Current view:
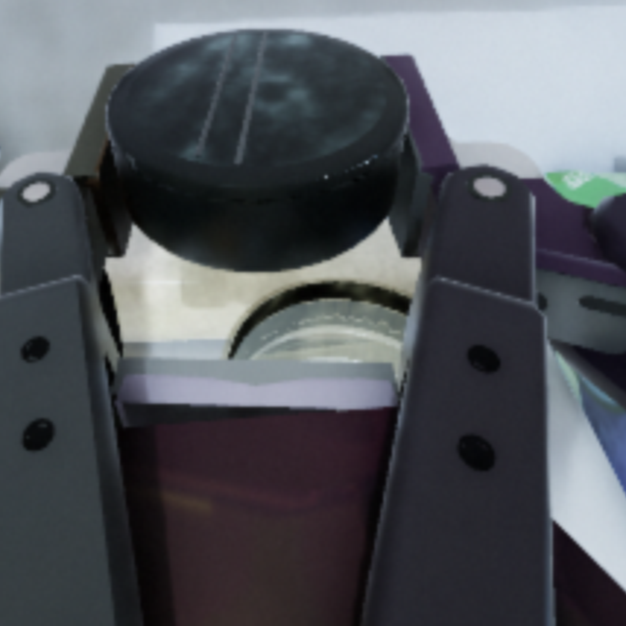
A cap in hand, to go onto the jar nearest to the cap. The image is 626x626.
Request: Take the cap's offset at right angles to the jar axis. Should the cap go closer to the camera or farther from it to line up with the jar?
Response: Closer
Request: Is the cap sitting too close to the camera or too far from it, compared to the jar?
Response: Too far
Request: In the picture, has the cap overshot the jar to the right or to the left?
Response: It has overshot to the left.
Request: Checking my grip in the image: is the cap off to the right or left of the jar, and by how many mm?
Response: Left, 20 mm
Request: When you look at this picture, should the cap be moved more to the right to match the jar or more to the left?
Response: right
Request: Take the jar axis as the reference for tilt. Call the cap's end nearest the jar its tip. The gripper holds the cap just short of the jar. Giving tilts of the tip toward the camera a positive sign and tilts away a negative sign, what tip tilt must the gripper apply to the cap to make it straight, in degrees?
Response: +8°
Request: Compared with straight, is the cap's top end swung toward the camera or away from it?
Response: The top end is swung toward the camera.
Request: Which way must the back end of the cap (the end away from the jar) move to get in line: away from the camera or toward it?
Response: Away from the camera
